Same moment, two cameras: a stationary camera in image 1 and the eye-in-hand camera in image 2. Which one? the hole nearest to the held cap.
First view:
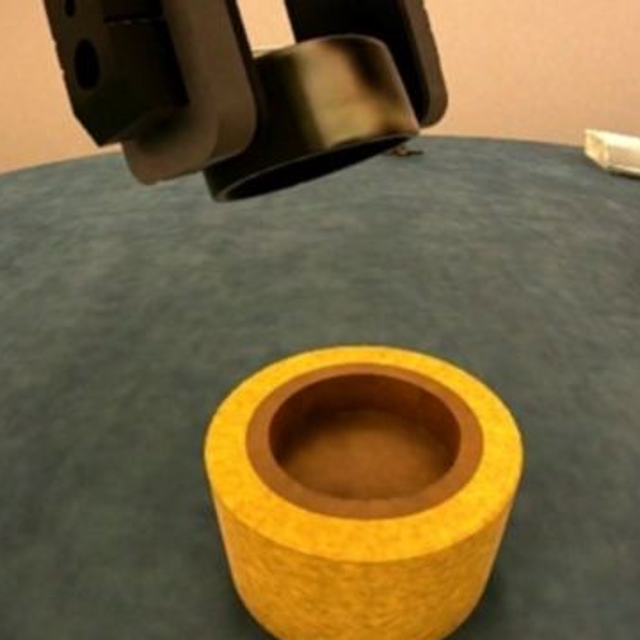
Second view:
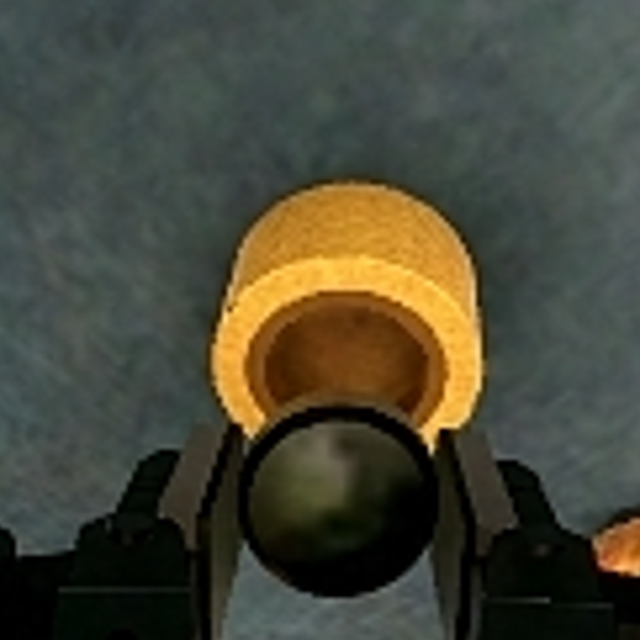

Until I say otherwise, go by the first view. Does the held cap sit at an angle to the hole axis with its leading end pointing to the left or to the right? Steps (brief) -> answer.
Leading end at (318, 171)
10 mm back along its center line: (292, 106)
If it were straight, that would be at (314, 100)
The difference has a component of 24.4 px to the left
At about 7.48 px/mm, that's 24.4 / 7.48 = 3.3 mm
Its back end leans asin(3.3 / 10) = 19° that way, so its leading end points to the right
Answer: right

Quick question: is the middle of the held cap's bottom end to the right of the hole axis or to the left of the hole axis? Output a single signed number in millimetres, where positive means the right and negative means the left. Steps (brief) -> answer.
Leading end at (318, 171), hole at (364, 428)
Gap along the axis ≈ 40.3 mm
Pushed straight in, it lands at (326, 404)
Its miss has a component of 37.6 px to the left
Scale that way ≈ 5.94 px/mm
Offset = 37.6 / 5.94 = 6.3 mm
Answer: -6.3

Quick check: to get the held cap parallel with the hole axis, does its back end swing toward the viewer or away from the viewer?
toward

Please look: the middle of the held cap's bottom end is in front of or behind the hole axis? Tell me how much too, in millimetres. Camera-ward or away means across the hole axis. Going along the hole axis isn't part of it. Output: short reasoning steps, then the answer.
The first view: leading end at (318, 171), hole at (364, 428)
The second view: leading end at (338, 479), hole at (346, 375)
Let g be the gap along the axis, d the offset away from the first view's camera, and s the offset to the right in the first view
s ≈ -6.3 mm
In the first view it looks 34.9 mm out along the axis: 0.77 g + 0.64 d + 0.03 s = 34.9
In the second view it looks 16.6 mm out along the axis: 0.59 g - 0.56 d + 0.58 s = 16.6
Solving: g = 40.3 mm, d = 6.3 mm
Answer: 6.3 mm behind

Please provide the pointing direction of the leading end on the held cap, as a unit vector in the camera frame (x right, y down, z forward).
[0.35, 0.89, 0.30]

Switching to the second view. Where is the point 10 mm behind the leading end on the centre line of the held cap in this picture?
(336, 496)

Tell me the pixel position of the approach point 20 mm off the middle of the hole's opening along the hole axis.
(340, 441)

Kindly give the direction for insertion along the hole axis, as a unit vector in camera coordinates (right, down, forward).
[0.06, -0.46, 0.88]

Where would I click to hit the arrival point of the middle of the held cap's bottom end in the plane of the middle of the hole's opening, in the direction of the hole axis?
(351, 336)
